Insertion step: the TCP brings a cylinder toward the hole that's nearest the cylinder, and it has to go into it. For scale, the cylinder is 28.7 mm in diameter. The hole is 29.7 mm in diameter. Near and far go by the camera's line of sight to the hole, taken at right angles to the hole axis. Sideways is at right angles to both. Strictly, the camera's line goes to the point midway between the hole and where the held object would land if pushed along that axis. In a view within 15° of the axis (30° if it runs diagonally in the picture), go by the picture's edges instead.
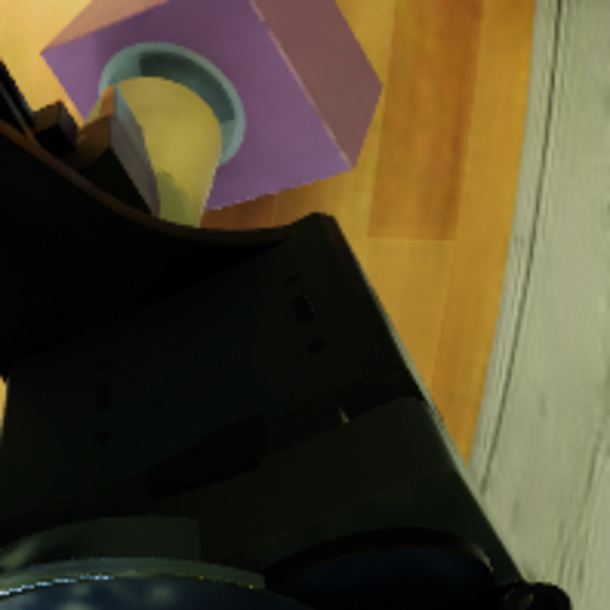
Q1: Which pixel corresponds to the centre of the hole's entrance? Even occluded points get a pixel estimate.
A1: (170, 110)
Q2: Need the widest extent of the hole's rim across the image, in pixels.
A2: 137 px
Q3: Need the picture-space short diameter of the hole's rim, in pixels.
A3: 103 px
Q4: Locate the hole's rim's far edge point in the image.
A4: (142, 150)
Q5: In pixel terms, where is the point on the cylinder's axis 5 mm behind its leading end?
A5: (149, 148)
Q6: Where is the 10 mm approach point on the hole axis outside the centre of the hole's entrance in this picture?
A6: (152, 135)
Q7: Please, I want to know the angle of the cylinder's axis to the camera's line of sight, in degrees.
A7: 35°
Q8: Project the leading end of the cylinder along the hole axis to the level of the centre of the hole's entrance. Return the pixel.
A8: (167, 117)
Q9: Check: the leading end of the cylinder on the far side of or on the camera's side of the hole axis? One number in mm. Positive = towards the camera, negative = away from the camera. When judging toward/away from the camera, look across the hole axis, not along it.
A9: -2.3
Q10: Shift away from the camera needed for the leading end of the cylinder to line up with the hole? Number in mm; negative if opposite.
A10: -2.3
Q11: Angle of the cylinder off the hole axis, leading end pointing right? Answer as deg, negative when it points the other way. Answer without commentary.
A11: -7
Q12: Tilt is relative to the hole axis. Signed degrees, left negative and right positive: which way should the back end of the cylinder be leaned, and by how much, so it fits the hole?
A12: -7°
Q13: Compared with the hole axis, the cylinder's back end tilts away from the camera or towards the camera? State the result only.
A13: towards
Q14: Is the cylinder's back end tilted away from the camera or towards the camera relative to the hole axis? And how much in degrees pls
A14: towards, 9°
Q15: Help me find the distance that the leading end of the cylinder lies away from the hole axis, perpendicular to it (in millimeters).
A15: 2.4 mm
